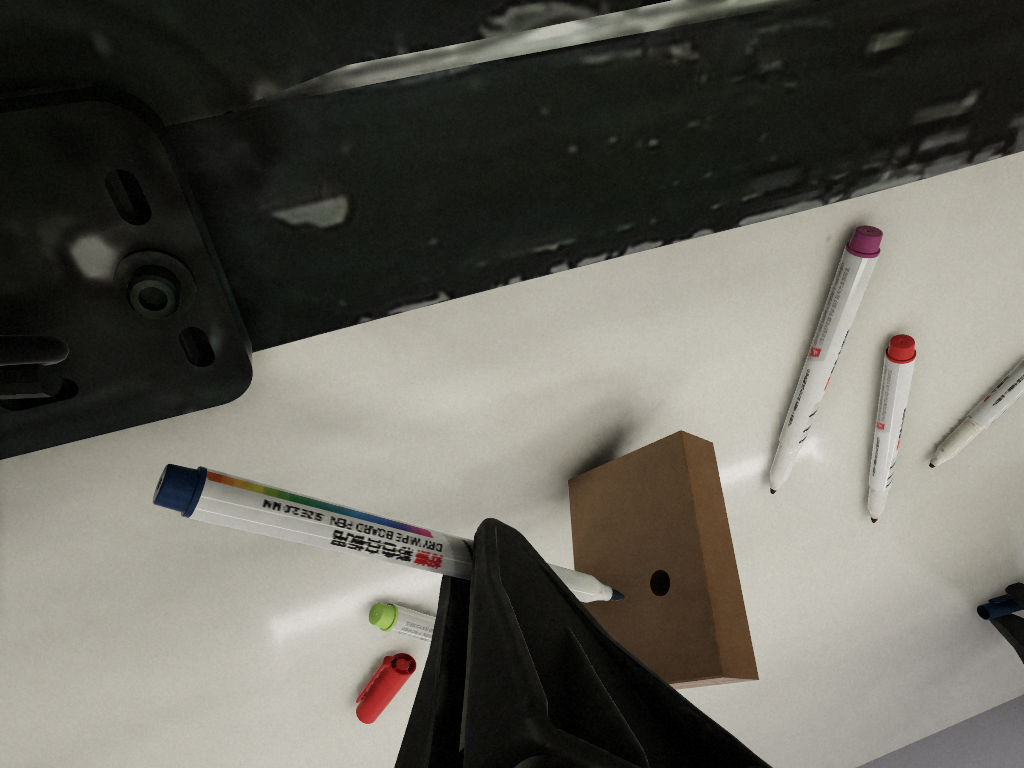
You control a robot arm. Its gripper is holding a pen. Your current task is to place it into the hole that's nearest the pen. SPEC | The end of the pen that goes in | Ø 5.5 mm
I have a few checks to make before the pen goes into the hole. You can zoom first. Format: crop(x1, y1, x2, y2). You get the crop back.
crop(550, 520, 690, 660)
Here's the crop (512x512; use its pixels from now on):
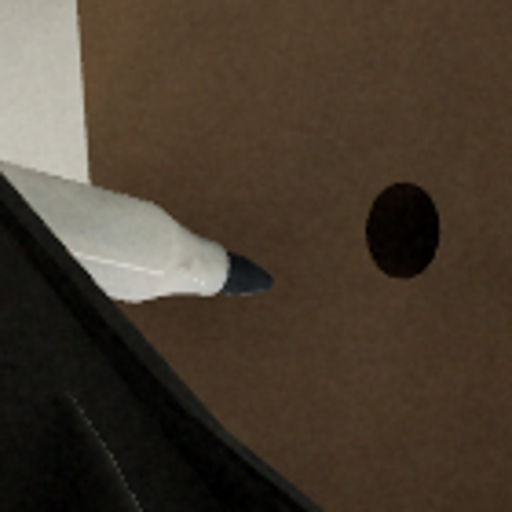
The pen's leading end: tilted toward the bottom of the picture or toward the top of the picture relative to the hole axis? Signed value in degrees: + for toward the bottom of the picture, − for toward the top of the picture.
3
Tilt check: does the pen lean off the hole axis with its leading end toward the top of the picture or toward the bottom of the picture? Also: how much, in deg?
Down, 3 deg
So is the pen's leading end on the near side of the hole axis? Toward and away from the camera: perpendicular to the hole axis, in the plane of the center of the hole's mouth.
No
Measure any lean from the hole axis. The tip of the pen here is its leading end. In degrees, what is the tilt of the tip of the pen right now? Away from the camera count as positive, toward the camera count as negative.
-3°
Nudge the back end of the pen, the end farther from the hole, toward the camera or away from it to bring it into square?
Toward the camera
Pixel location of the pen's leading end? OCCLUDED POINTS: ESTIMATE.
x=270, y=283
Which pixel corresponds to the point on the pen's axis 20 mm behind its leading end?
x=93, y=239
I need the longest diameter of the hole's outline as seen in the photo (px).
97 px
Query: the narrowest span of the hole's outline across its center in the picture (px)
74 px
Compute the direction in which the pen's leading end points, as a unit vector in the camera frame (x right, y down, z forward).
[0.80, 0.34, 0.50]
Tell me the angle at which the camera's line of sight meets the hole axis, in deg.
40 deg
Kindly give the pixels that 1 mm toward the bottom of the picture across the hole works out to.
11.7
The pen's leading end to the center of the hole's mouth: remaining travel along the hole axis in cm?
1.42 cm
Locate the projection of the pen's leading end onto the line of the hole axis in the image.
x=293, y=210
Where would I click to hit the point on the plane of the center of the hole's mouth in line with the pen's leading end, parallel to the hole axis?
x=380, y=301
